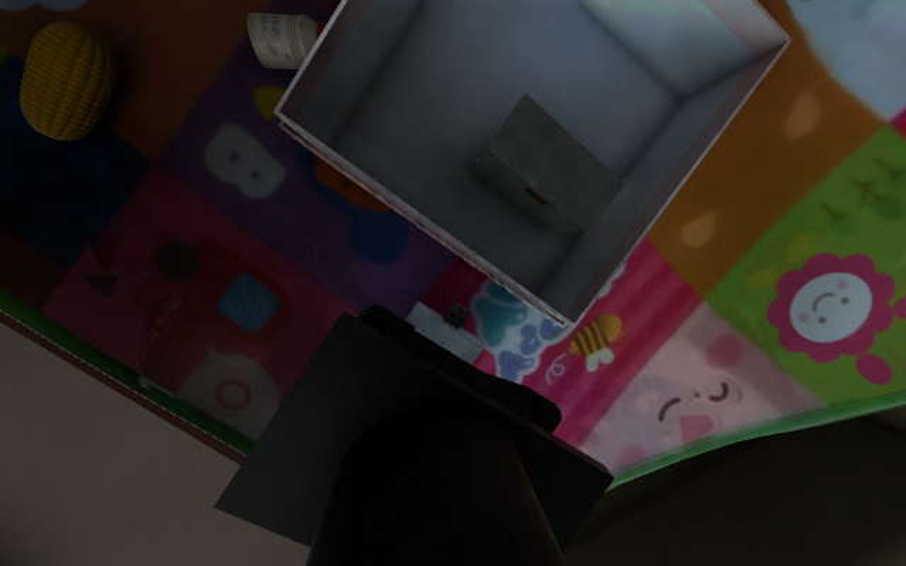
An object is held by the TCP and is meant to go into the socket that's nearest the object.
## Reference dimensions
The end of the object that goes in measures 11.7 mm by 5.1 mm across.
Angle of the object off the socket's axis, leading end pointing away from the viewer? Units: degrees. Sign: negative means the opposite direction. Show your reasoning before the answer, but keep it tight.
If it were straight, the object would be seen about 97° from end-on
It's seen about 97° from end-on
Its rear end leans 97 - 97 = 0°
Final answer: 0
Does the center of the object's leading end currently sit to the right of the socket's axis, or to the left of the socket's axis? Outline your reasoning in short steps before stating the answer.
Leading end at (462, 307), socket at (535, 196)
Gap along the axis ≈ 79.1 mm
Pushed straight in, it lands at (540, 200)
Its miss has a component of 6.0 px to the right
Scale that way ≈ 1.69 px/mm
Offset = 6.0 / 1.69 = 3.6 mm
Final answer: right
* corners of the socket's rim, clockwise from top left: (523, 189), (528, 187), (548, 203), (542, 205)
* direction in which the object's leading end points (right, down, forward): [0.56, -0.82, -0.08]
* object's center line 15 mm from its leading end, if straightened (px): (448, 326)
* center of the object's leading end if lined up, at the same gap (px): (457, 303)
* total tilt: 2 degrees
